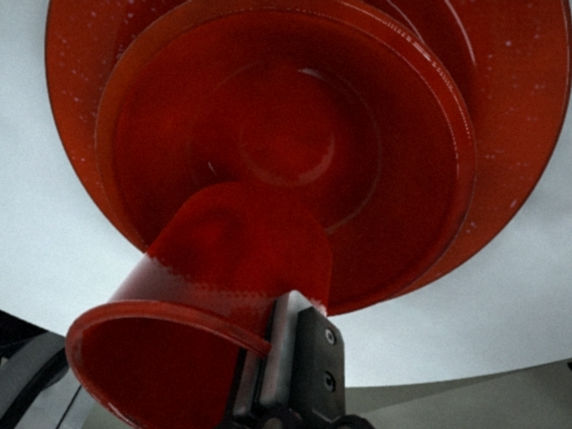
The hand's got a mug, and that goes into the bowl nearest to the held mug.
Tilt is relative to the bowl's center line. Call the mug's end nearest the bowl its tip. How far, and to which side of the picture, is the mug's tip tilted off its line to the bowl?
4° to the right

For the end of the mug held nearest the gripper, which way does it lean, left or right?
left

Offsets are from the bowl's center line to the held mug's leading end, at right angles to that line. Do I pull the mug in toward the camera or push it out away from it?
Pull it in toward the camera, 27.0 mm.

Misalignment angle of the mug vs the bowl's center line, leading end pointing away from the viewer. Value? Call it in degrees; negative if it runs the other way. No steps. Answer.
1
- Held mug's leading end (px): (251, 250)
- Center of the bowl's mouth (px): (268, 202)
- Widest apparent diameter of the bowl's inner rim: 346 px
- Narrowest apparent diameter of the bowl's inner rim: 293 px
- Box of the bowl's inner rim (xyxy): [108, 13, 452, 309]
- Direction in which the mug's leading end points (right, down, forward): [0.25, -0.62, 0.74]
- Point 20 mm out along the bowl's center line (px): (260, 230)
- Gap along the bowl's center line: 5.1 mm
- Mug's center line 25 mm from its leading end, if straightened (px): (240, 287)
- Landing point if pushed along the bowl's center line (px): (253, 243)
